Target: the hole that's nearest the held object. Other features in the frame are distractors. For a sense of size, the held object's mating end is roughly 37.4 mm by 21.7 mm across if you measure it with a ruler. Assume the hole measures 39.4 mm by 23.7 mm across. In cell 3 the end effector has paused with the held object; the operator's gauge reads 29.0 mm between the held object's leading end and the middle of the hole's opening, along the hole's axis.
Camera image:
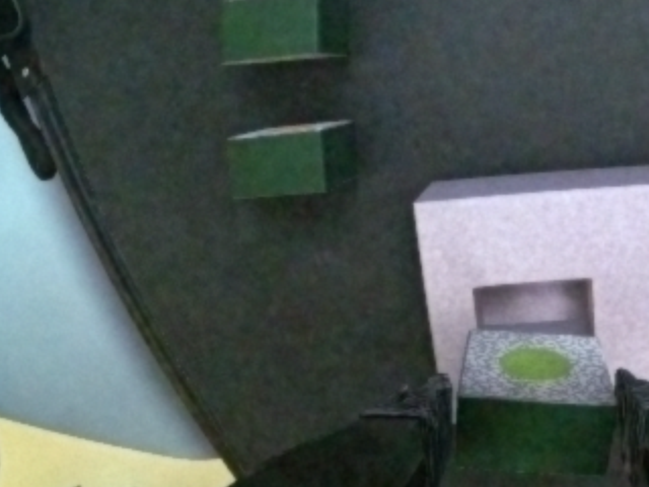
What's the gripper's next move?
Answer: Twist the held object 9 deg counterclockwise, as seen from its tail end. Move the held object 1.6 mm right and 3.5 mm to the near side. Then push it straight in.

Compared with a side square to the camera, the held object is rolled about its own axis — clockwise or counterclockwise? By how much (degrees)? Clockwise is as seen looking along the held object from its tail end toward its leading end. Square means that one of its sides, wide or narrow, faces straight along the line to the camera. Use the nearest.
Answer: Clockwise, 6 deg

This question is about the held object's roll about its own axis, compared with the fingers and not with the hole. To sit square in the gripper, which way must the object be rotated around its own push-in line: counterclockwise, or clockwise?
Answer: It must be rotated counterclockwise, by 4 degrees.

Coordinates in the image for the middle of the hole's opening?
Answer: (534, 315)

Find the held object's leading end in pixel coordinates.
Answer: (531, 364)

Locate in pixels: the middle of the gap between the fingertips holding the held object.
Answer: (535, 387)

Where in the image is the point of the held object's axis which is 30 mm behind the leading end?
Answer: (532, 421)

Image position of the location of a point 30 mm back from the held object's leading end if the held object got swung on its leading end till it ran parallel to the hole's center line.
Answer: (532, 419)

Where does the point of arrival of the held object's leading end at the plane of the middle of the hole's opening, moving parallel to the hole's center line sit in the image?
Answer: (530, 325)
